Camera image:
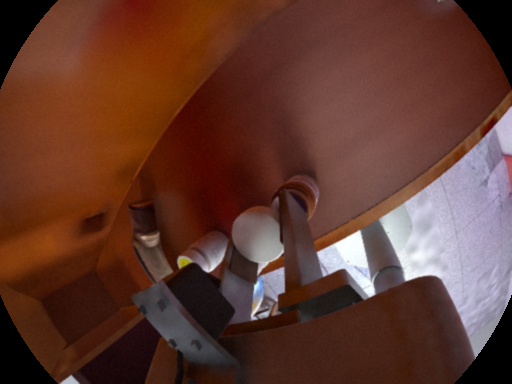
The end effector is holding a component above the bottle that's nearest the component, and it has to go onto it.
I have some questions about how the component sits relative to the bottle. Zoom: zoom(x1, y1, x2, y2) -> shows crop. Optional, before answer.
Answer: zoom(230, 150, 350, 270)
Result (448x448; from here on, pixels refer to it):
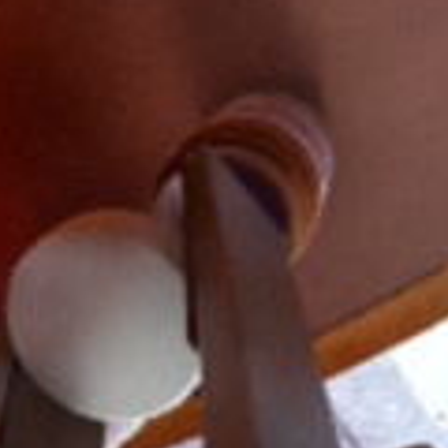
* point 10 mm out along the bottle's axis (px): (206, 248)
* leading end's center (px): (122, 307)
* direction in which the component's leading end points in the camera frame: [0.35, -0.19, 0.92]
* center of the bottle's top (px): (218, 230)
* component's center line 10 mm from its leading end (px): (103, 329)
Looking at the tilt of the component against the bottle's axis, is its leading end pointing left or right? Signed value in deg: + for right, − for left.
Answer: -2.0
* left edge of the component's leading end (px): (29, 291)
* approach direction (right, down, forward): [0.38, -0.24, 0.89]
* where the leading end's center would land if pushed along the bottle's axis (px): (160, 260)
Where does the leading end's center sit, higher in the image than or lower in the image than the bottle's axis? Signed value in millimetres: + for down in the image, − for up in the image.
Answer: +8.3
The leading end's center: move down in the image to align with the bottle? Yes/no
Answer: no
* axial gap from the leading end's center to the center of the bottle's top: 22.9 mm
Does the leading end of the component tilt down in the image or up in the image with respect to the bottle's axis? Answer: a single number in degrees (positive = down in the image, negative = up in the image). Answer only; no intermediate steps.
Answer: +2.9
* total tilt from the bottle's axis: 3.6°
